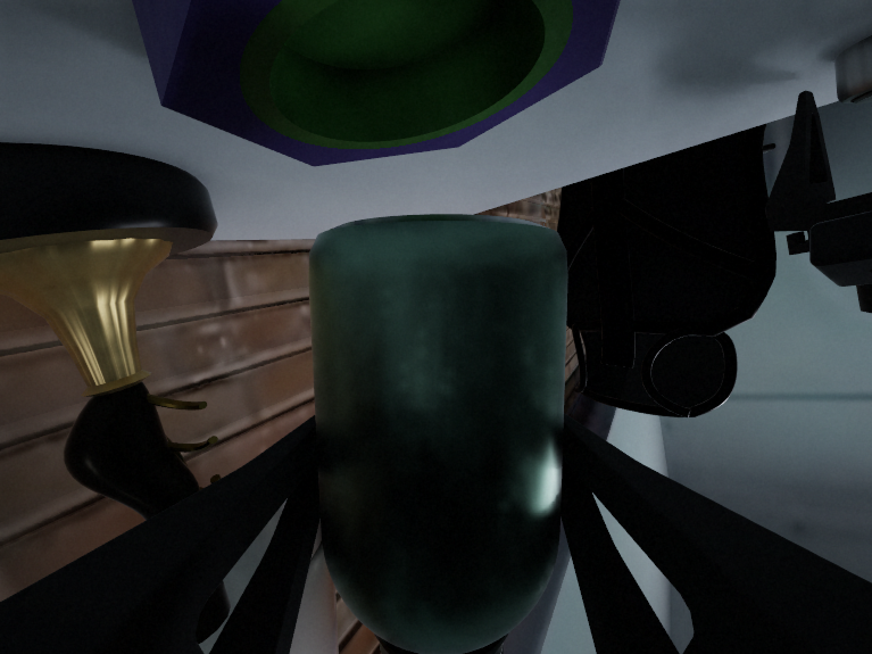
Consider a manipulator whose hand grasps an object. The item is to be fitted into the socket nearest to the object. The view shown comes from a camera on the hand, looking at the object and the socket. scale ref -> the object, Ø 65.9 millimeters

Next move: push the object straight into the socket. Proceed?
No. Swing the object's back end 11° to the right, pivoting on its leading end. Shift the object 3.1 mm away from the viewer. Then push it straight in.
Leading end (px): (437, 231)
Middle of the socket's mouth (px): (409, 85)
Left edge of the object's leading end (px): (327, 233)
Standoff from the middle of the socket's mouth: 38.5 mm
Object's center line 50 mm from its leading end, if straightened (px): (474, 410)
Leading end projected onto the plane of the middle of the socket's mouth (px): (406, 79)
